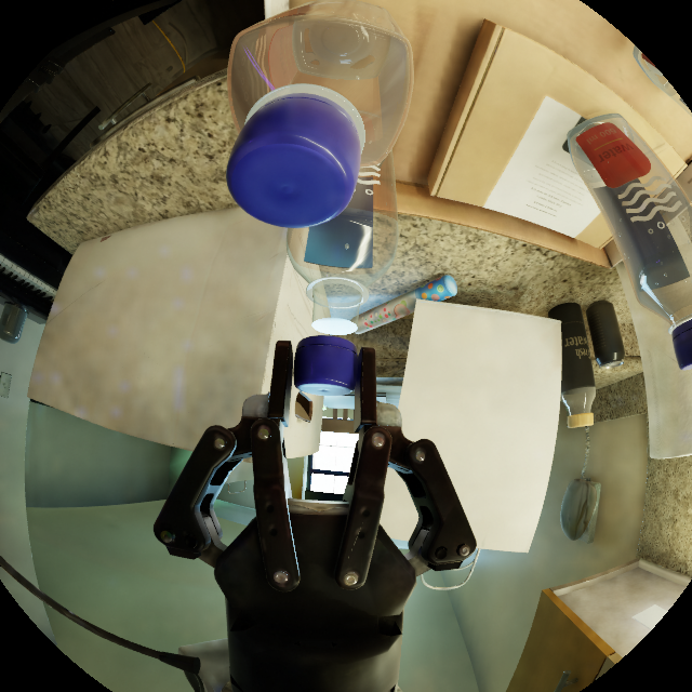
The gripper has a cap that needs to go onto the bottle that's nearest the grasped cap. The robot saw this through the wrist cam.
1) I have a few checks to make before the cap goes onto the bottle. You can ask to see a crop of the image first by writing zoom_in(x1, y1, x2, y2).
zoom_in(260, 290, 370, 400)
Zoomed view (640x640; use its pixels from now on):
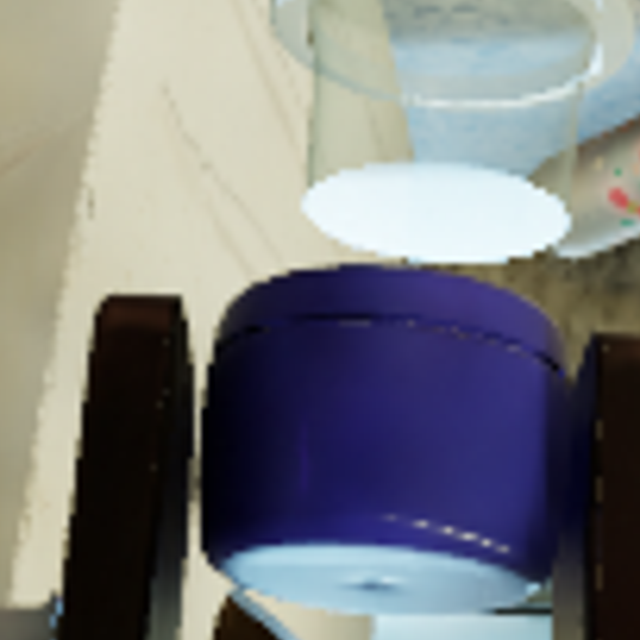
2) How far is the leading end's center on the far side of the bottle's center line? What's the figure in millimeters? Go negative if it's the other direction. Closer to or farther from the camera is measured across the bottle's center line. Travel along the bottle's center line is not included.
+3
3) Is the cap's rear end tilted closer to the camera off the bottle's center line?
Yes
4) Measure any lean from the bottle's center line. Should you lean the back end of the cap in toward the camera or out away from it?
away
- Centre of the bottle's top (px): (436, 216)
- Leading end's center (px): (393, 332)
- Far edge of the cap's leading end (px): (390, 390)
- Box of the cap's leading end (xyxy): [219, 259, 568, 392]
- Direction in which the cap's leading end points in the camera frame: [0.05, -0.93, 0.37]
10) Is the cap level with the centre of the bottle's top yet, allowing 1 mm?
No
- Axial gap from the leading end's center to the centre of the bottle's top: 10 mm
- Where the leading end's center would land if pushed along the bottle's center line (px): (402, 227)
